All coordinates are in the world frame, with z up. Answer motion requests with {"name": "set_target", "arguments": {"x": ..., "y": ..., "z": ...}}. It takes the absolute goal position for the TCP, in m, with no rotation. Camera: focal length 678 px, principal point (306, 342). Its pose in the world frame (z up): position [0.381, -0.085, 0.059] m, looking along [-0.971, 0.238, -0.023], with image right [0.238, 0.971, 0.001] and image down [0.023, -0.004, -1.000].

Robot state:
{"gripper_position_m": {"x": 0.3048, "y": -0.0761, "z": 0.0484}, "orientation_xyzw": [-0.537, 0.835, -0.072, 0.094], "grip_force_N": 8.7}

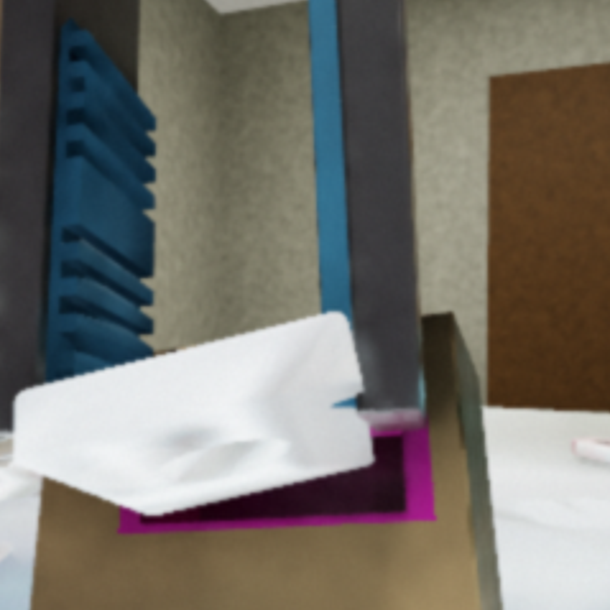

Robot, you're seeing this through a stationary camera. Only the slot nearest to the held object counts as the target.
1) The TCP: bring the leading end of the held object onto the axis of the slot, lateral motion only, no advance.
{"name": "set_target", "arguments": {"x": 0.3049, "y": -0.0762, "z": 0.0480}}

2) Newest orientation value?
[-0.537, 0.835, -0.072, 0.094]

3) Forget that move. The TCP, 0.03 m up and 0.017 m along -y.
{"name": "set_target", "arguments": {"x": 0.3048, "y": -0.0931, "z": 0.0784}}
